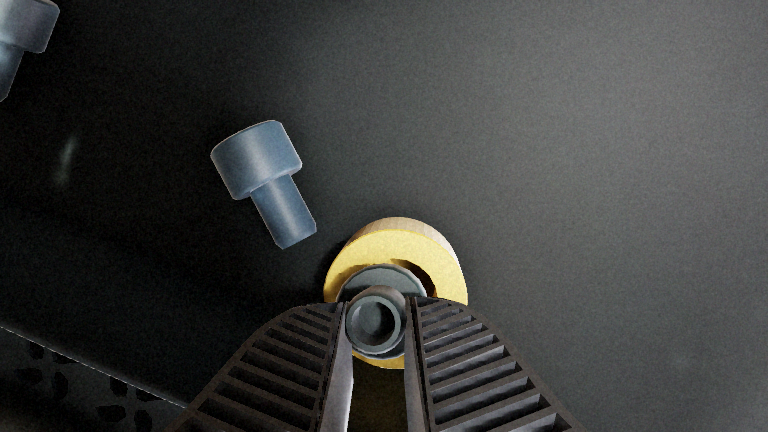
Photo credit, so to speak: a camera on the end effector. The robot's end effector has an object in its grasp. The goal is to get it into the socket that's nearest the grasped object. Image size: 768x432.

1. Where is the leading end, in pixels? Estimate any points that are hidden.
(385, 305)
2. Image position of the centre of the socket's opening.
(394, 300)
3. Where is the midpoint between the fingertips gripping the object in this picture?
(377, 336)
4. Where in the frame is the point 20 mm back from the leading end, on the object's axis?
(378, 316)
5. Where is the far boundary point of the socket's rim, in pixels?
(387, 341)
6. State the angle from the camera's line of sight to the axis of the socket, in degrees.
17
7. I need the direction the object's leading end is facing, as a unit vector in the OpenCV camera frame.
[0.07, 0.06, 1.00]
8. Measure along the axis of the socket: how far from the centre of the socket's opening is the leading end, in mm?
3.6 mm
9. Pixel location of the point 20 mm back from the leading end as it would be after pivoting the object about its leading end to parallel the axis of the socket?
(379, 335)
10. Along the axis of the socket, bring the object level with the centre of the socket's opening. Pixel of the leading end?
(386, 301)
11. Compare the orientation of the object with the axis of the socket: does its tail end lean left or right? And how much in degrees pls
3° left
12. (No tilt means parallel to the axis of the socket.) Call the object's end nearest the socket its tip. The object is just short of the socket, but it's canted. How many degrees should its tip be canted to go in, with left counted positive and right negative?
+3°
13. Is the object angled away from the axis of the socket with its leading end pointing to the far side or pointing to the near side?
Far side
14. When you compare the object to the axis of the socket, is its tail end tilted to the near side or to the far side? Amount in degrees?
11° to the near side
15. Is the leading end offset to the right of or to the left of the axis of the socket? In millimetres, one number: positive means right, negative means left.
-1.9
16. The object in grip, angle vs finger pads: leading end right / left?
Right
